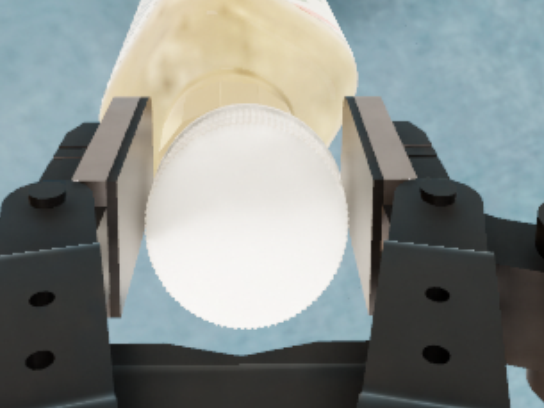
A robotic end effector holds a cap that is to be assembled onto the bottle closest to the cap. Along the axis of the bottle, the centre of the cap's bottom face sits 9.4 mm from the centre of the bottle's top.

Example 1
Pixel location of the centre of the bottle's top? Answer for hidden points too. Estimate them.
[231, 178]
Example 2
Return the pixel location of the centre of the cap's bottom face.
[247, 199]
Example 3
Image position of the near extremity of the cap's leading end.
[243, 103]
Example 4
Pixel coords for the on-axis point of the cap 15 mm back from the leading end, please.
[247, 218]
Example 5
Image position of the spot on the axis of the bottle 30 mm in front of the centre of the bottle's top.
[233, 257]
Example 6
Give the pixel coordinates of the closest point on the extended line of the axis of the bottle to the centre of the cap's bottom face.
[232, 199]
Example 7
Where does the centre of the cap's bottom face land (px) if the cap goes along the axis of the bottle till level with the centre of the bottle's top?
[246, 178]
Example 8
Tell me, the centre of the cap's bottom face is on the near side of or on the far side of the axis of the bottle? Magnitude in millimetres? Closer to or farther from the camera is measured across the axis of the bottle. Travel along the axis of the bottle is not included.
Far side, 0.2 mm
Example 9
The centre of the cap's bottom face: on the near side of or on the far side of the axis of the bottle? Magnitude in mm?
Far side, 0.2 mm
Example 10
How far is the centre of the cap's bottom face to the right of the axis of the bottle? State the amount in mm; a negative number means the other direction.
3.0
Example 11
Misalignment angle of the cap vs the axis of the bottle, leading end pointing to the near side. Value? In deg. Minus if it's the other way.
-15
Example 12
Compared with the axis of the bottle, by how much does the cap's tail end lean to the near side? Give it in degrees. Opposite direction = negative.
15
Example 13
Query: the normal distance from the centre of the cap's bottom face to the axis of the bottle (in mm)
3.1 mm
